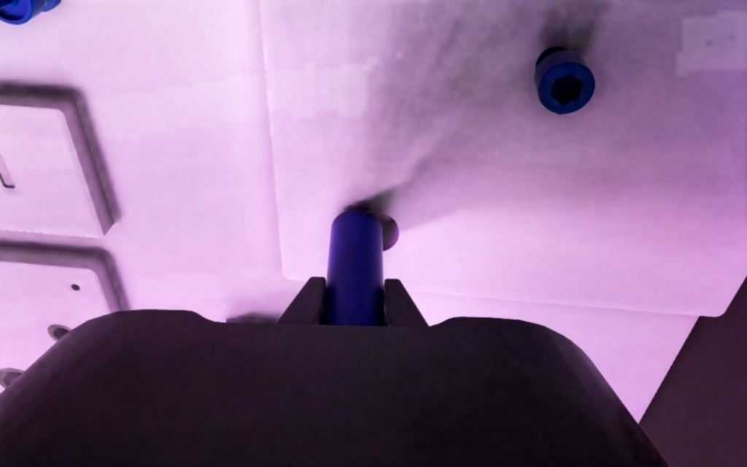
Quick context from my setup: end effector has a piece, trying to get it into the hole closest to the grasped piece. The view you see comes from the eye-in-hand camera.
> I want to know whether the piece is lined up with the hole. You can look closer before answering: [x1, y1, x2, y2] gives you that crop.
[250, 180, 470, 400]
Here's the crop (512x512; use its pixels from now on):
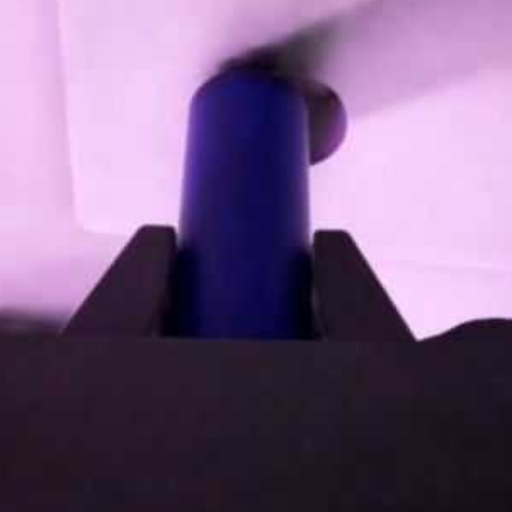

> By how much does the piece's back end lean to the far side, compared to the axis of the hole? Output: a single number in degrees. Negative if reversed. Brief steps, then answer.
If it were straight, the piece would be seen about 38° from end-on
It's seen about 38° from end-on
Its back end leans 38 - 38 = 0°
Answer: 0

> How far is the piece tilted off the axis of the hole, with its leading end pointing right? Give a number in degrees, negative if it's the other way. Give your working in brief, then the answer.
Leading end at (248, 114)
30 mm back along its center line: (240, 271)
If it were straight, that would be at (219, 271)
The difference has a component of 21.3 px right
At about 8.55 px/mm, that's 21.3 / 8.55 = 2.5 mm
Its back end leans asin(2.5 / 30) = 5° that way, so its leading end points left
Answer: -5

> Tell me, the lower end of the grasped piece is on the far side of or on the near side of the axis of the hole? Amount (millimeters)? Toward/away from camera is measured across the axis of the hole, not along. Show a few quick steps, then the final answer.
Leading end at (248, 114), hole at (286, 121)
Gap along the axis ≈ 2.1 mm
Pushed straight in, it lands at (249, 105)
Its miss has a component of 9.9 px to the near side
Scale that way ≈ 5.75 px/mm
Offset = 9.9 / 5.75 = 1.7 mm
Answer: 1.7 mm to the near side
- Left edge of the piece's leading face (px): (188, 108)
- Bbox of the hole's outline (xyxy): [225, 71, 347, 168]
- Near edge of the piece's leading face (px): (255, 66)
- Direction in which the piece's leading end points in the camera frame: [0.01, -0.62, 0.79]
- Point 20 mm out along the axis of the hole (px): (271, 219)
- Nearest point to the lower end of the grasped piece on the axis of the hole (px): (284, 130)
